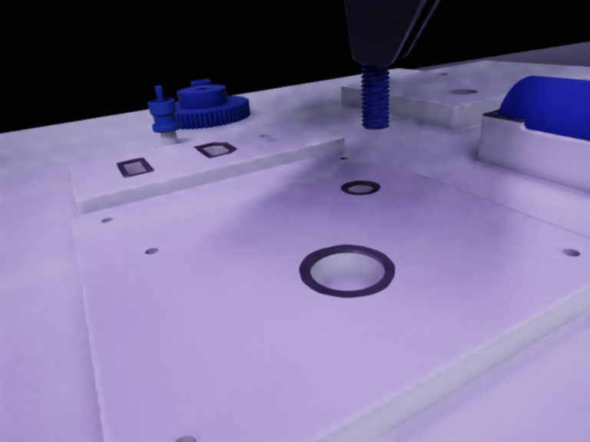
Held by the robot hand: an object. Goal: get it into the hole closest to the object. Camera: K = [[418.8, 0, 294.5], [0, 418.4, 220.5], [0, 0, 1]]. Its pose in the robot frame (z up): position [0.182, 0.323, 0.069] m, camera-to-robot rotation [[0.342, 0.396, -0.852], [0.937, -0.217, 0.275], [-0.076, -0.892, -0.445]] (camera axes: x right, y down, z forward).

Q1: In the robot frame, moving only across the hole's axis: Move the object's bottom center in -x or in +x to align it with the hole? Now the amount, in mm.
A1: -x, 1.9 mm
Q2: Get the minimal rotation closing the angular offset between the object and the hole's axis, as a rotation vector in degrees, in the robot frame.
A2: [-1, 0, 0]
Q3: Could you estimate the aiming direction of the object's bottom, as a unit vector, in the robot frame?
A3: [0.00, 0.01, -1.00]
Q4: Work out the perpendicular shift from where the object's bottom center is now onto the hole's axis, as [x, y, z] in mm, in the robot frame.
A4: [-1.9, -4.3, 0.0]
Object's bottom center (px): [375, 126]
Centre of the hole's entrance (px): [360, 187]
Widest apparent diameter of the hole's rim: 27 px
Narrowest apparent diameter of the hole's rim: 10 px
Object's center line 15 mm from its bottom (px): [375, 75]
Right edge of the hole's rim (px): [373, 187]
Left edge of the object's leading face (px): [361, 126]
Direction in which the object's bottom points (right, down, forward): [0.09, 0.89, 0.45]
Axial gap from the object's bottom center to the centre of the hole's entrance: 20.3 mm
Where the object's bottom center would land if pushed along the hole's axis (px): [374, 186]
